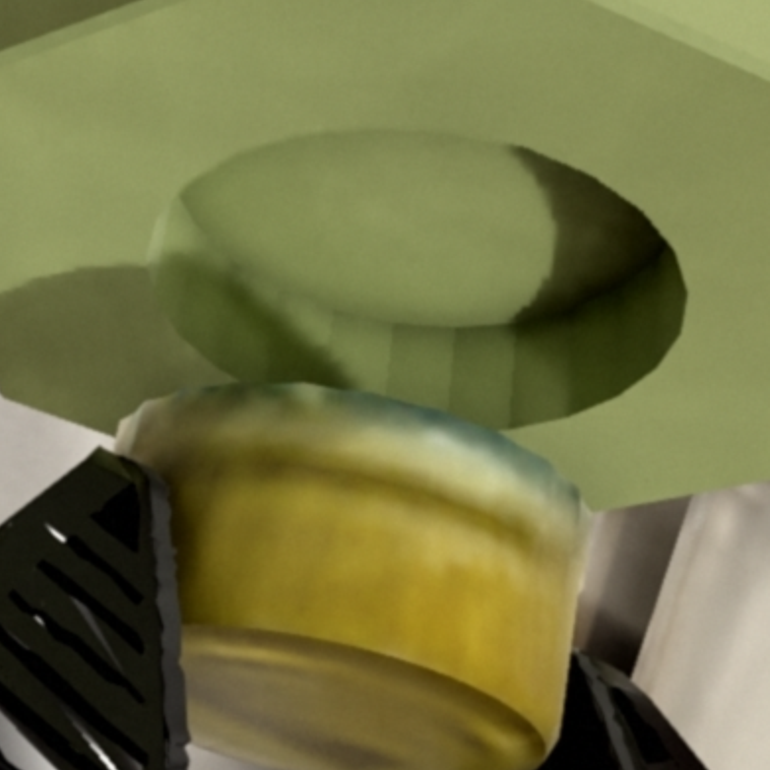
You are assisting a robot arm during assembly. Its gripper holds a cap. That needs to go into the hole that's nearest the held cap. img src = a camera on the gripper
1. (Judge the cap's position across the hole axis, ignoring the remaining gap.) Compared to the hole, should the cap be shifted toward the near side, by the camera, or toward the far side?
Toward the near side, 3.9 mm.

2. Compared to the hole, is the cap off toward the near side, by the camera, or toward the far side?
Toward the far side, 3.9 mm.

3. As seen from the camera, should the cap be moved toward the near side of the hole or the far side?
near

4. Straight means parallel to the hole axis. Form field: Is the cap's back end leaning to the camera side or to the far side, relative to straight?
The back end leans 7° to the far side.

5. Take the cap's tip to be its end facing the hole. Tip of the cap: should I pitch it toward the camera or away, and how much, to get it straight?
Away, 7°

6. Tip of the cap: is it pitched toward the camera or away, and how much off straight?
Toward, 7°

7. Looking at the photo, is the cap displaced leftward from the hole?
Yes

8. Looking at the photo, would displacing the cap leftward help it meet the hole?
No

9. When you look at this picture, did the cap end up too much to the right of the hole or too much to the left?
left

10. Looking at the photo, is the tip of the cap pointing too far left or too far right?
It's pointing too far right.

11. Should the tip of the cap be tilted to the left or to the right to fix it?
The tip should be tilted to the left.

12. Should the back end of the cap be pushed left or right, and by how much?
Right, 4°
